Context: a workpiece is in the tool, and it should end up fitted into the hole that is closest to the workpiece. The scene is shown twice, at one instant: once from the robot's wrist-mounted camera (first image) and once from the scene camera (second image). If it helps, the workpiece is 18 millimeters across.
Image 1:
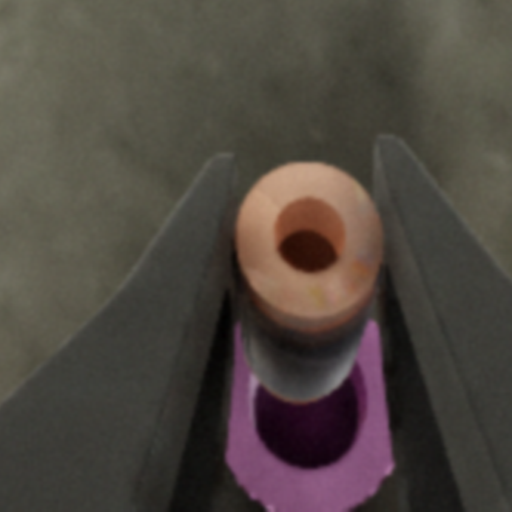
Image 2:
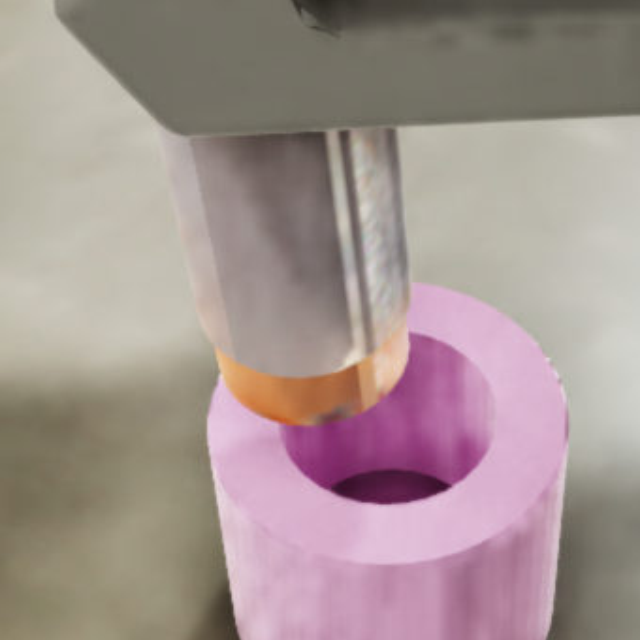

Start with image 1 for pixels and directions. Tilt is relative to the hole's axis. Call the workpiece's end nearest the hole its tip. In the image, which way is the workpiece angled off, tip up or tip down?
Tip down
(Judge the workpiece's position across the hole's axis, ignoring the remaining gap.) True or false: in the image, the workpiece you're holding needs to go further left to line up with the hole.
False
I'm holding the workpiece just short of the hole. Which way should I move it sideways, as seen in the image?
Right.
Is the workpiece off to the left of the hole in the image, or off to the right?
It's off to the left.
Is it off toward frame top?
Yes
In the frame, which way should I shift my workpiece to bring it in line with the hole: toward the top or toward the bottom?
bottom
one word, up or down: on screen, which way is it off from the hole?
up
